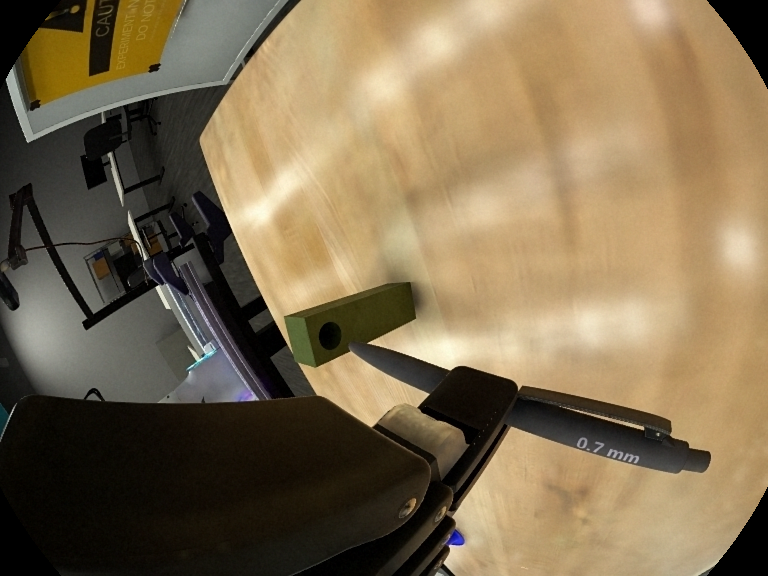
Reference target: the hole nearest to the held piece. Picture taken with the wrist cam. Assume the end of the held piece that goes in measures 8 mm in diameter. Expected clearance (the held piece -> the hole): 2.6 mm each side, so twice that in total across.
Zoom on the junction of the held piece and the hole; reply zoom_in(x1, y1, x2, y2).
zoom_in(290, 310, 400, 420)
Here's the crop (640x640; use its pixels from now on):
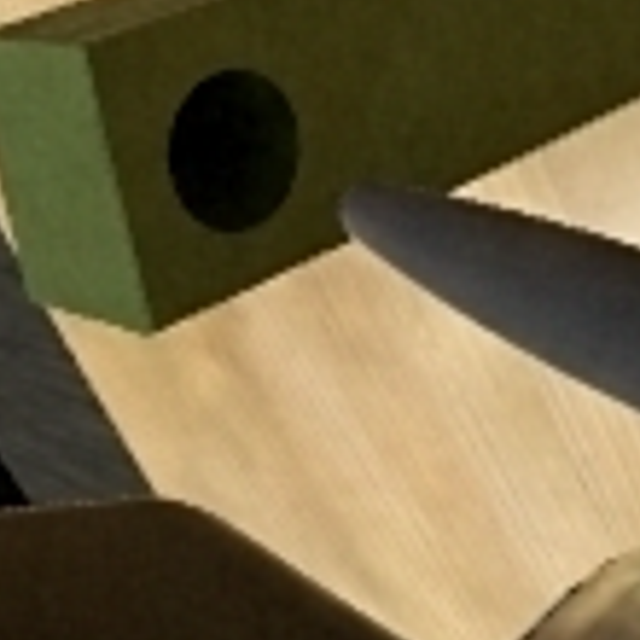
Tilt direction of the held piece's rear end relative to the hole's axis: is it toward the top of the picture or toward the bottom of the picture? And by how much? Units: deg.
Down, 11°
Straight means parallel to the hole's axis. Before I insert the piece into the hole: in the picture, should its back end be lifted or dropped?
Lifted
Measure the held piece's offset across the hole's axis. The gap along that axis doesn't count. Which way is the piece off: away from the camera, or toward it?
away
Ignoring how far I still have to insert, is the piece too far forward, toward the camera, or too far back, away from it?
It's too far back.
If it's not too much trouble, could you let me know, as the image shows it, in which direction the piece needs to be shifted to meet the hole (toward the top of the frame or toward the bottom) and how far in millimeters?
Toward the top of the frame, 3 mm
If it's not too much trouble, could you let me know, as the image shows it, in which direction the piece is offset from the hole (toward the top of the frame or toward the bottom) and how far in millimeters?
Toward the bottom of the frame, 3 mm
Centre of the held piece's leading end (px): (357, 206)
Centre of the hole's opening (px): (235, 151)
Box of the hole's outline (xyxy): [167, 68, 300, 233]
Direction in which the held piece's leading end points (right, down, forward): [-0.72, -0.14, 0.68]
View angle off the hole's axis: 37°
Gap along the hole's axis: 13 mm
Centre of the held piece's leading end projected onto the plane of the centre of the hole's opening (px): (255, 190)
